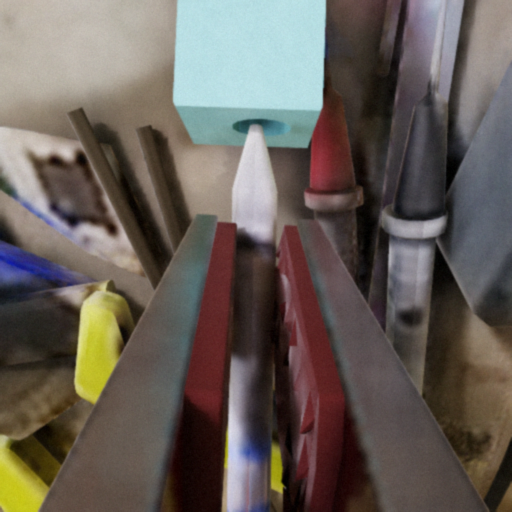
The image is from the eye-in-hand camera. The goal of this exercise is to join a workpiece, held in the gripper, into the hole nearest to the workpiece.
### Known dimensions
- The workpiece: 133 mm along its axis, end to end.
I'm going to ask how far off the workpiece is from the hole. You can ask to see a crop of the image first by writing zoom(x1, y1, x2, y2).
zoom(180, 50, 400, 270)
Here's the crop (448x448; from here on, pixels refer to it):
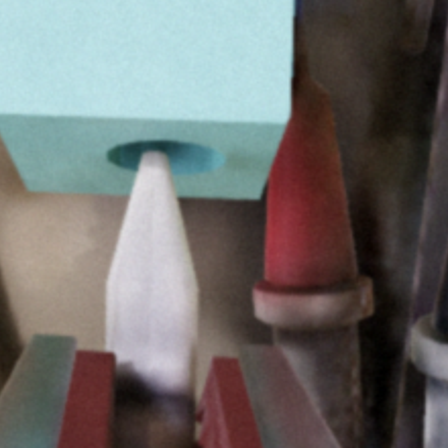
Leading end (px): (155, 151)
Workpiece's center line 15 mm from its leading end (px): (151, 342)
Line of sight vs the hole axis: 73 degrees
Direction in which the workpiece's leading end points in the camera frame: [0.02, -1.00, -0.06]
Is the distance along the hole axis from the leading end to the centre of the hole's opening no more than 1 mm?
Yes
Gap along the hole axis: 0 mm
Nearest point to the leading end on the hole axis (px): (165, 163)
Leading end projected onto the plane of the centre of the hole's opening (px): (155, 146)
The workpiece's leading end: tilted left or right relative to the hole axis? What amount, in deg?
1 degree left
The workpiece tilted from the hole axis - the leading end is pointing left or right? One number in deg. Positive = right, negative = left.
-1
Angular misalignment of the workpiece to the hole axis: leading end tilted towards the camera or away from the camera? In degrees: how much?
6 degrees towards
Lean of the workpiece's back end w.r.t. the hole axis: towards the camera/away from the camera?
Away
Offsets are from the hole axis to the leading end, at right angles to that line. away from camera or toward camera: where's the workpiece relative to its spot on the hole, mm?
toward camera, 3 mm
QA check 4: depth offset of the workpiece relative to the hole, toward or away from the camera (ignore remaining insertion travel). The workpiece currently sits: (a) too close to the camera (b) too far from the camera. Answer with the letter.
a
